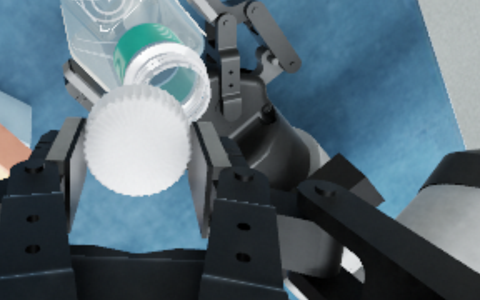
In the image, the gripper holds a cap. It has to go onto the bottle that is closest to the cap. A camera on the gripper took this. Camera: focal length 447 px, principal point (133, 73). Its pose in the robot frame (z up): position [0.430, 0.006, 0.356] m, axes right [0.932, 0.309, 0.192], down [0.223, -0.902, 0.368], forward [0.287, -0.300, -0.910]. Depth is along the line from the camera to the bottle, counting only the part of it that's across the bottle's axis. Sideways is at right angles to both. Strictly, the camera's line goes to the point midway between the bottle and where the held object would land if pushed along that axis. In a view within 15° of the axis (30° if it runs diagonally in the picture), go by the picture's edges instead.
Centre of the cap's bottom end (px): (137, 131)
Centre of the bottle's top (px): (175, 97)
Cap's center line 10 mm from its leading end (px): (137, 143)
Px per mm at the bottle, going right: 2.5
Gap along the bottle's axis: 22.3 mm
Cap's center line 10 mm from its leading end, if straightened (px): (143, 146)
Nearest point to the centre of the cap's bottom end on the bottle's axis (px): (192, 123)

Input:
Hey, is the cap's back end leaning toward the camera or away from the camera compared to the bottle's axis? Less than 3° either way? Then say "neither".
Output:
Toward

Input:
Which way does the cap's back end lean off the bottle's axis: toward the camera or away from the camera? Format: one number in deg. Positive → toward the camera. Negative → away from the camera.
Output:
+11

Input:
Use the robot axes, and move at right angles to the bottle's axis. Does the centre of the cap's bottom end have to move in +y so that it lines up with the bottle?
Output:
Yes

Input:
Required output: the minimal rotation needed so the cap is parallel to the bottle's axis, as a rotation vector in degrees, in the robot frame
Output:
[2, 13, 0]

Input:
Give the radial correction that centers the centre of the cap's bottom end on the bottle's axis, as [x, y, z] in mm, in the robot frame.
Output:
[18.8, 7.5, 0.0]

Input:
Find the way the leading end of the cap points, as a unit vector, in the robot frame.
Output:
[0.23, -0.04, -0.97]

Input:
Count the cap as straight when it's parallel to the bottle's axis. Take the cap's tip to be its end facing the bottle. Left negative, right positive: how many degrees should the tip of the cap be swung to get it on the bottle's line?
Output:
-8°
